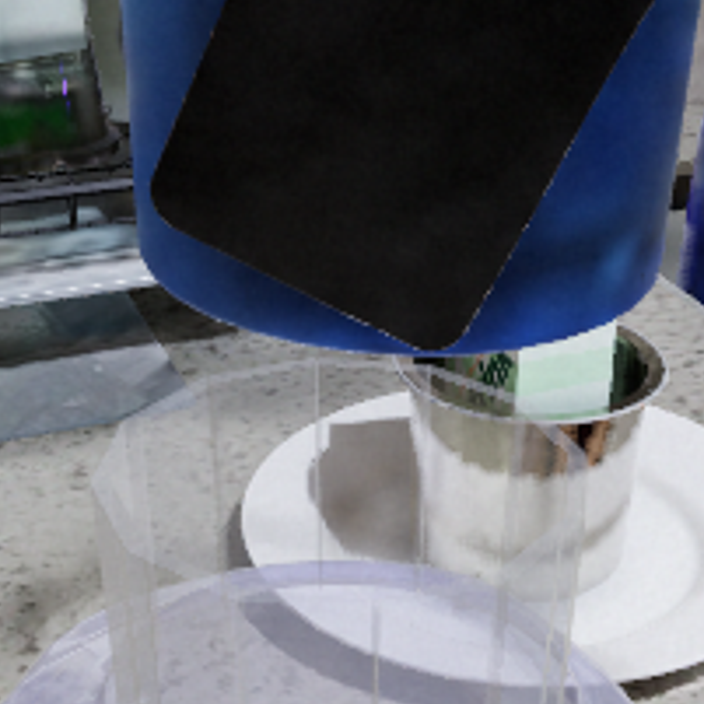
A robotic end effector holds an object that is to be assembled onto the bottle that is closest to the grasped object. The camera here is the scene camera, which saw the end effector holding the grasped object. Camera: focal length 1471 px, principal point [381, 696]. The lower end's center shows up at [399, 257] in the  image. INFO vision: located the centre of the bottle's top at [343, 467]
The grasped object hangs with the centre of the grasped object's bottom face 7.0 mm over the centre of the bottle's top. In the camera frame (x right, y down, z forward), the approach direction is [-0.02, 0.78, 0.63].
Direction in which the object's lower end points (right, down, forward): [-0.03, 0.79, 0.61]
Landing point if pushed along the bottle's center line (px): [397, 338]

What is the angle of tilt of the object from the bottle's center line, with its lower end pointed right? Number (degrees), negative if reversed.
-1

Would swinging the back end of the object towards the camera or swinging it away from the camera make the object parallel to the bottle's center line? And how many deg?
Towards, 1°

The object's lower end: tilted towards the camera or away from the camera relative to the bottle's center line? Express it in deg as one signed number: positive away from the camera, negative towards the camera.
-1

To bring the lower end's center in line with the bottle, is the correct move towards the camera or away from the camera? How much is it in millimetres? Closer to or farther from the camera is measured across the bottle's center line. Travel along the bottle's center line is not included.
Towards, 21.7 mm

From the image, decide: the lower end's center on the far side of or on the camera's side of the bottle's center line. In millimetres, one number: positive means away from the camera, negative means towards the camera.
21.7
